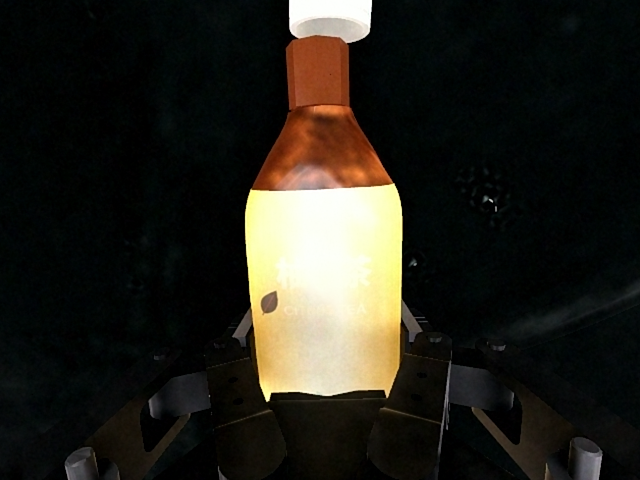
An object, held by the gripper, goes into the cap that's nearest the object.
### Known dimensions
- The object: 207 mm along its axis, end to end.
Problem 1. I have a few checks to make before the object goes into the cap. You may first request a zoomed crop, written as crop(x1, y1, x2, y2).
crop(190, 0, 470, 280)
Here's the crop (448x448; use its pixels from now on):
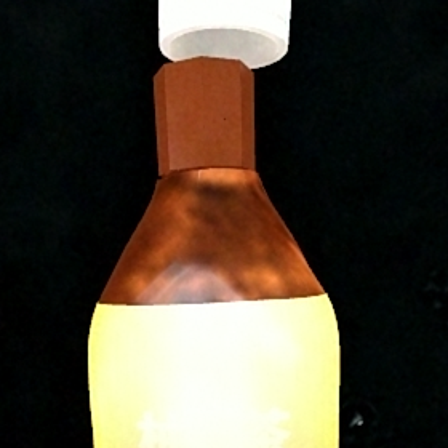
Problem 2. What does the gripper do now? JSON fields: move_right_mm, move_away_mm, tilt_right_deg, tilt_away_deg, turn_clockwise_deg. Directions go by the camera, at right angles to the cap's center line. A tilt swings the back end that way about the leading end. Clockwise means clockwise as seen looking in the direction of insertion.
{"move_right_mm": 4.5, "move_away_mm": -2.0, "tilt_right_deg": -4, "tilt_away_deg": 1, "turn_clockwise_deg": 0}
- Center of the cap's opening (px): (223, 50)
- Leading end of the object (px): (203, 74)
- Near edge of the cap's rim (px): (224, 27)
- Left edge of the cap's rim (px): (168, 49)
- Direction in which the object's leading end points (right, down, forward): [-0.04, -0.97, -0.25]
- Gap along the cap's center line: 4.5 mm
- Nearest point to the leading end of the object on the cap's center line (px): (222, 72)
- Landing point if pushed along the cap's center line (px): (203, 53)
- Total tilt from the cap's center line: 4°
